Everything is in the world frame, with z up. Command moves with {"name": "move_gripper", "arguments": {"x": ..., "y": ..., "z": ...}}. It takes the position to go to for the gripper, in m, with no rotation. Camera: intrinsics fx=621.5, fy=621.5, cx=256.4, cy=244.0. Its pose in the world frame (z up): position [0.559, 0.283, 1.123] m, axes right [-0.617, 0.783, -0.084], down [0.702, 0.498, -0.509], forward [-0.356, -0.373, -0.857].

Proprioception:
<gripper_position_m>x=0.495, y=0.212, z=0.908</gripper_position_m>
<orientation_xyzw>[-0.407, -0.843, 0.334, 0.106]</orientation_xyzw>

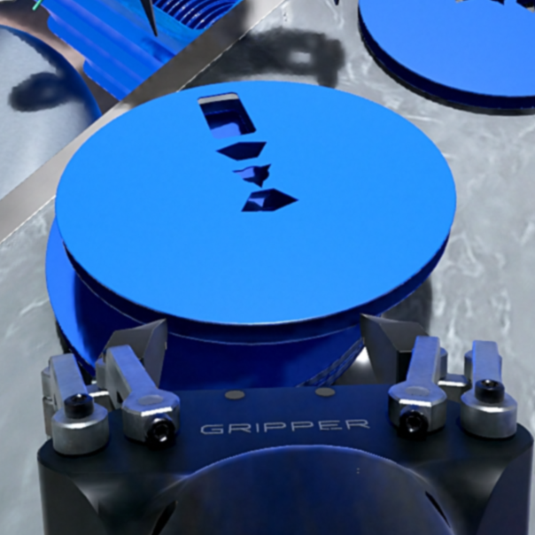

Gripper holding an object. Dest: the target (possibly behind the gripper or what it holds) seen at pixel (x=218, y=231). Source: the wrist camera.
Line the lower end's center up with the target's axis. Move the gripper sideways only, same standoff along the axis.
{"name": "move_gripper", "arguments": {"x": 0.510, "y": 0.197, "z": 0.908}}
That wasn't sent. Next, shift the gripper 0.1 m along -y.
{"name": "move_gripper", "arguments": {"x": 0.495, "y": 0.112, "z": 0.908}}
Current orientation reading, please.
[-0.407, -0.843, 0.334, 0.106]
